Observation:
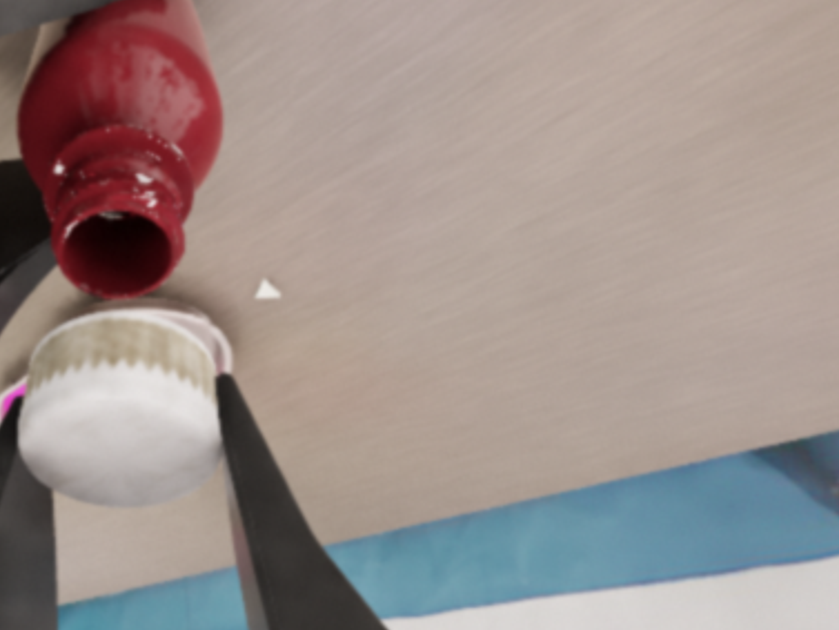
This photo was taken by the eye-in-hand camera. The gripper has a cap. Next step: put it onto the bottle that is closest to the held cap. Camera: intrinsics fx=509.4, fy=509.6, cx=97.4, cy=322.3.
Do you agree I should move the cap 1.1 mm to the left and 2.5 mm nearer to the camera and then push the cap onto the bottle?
Not yet. Tilt the cap's rear end 4.9° further from the camera, pivoting on its leading end. Then make that move, and guide it straight on.

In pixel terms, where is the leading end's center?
x=121, y=379

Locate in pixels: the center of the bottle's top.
x=116, y=256

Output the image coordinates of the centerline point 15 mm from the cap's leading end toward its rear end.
x=118, y=459

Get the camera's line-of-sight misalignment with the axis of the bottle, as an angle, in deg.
40.0°

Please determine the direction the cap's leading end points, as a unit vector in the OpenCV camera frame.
[0.07, -0.67, 0.74]

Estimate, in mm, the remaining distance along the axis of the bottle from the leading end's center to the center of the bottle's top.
27.9 mm

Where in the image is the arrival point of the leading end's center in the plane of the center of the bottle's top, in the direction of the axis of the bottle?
x=122, y=266

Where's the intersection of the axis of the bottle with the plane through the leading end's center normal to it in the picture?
x=114, y=370
